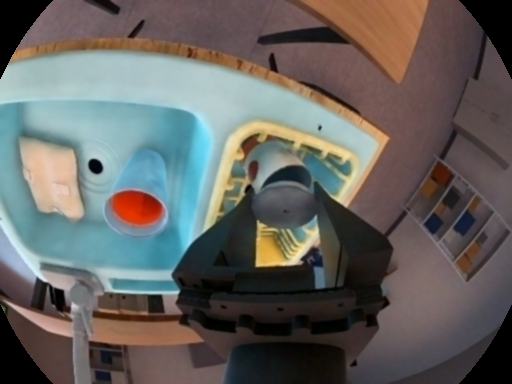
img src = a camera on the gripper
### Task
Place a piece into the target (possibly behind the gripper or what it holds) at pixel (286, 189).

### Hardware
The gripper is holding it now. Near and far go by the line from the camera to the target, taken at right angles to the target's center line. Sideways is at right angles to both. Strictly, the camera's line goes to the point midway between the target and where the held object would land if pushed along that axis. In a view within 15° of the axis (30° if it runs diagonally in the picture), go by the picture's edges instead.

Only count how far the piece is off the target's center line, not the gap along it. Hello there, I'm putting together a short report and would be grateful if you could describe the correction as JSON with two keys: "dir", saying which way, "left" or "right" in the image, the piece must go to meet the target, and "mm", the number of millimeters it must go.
{"dir": "right", "mm": 7}
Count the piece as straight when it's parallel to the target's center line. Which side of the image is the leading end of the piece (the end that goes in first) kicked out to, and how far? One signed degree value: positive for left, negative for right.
-22.1°
